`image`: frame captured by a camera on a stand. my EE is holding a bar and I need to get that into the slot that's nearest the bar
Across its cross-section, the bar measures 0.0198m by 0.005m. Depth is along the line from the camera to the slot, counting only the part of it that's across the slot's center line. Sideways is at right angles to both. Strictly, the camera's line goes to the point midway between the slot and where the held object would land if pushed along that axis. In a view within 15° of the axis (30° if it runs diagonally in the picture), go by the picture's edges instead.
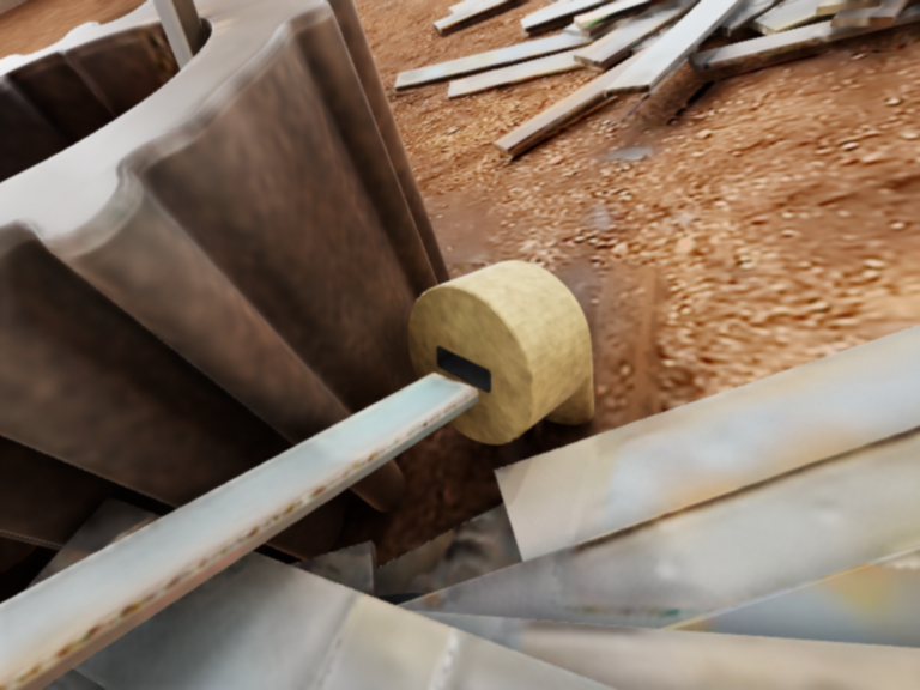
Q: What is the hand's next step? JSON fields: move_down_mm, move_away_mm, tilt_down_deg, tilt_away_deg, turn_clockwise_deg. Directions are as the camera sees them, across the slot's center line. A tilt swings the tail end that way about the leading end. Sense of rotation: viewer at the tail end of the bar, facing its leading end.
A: {"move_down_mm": -3.8, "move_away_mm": 3.7, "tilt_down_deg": 0, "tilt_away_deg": 2, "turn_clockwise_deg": 7}
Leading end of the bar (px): [454, 386]
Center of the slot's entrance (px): [462, 368]
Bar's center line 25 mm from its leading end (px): [392, 423]
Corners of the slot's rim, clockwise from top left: [438, 346], [488, 370], [488, 392], [439, 366]
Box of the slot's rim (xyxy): [438, 346, 488, 392]
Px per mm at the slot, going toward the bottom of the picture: 3.0
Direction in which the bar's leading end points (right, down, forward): [0.68, -0.34, 0.65]
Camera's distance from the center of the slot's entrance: 14.7 cm
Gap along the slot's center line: 0.9 cm
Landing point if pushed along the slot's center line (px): [474, 375]
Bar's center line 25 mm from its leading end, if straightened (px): [390, 424]
